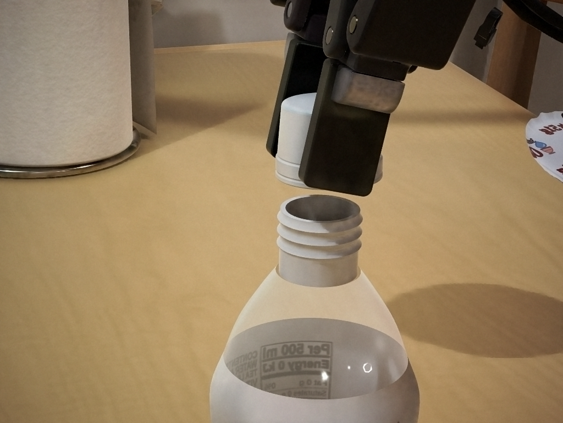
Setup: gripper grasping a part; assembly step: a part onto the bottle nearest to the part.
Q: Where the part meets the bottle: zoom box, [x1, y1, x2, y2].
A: [260, 60, 440, 240]
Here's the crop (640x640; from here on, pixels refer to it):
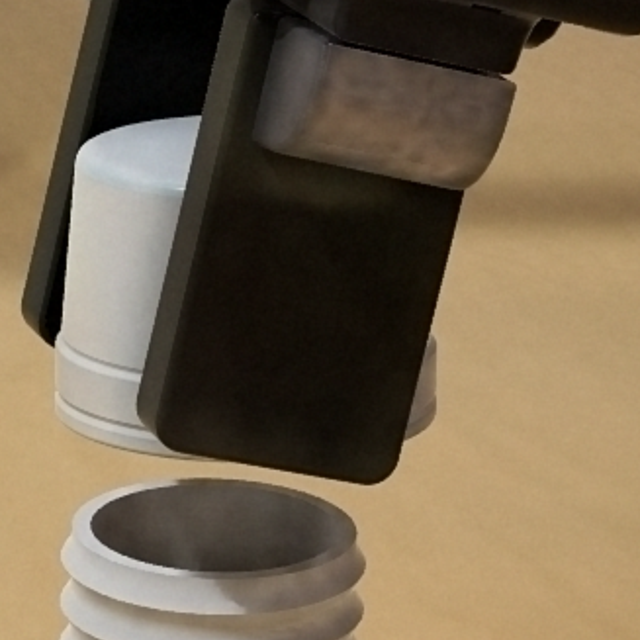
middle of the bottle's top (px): (214, 527)
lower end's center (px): (245, 413)
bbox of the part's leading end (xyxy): [55, 364, 436, 464]
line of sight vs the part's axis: 74.7°
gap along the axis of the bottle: 12 mm
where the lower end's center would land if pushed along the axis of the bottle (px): (240, 541)
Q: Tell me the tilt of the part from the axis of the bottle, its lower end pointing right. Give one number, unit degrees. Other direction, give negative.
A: 1.3
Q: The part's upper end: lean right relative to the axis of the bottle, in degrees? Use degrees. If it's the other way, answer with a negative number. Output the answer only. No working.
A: -1.3
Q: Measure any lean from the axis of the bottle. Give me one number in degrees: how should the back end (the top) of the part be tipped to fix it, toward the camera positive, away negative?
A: +4.1°
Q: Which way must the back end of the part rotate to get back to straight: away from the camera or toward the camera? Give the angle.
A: Toward the camera, 4.1°
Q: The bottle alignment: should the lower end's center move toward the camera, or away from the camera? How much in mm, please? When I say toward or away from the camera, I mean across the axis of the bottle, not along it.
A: away, 3 mm
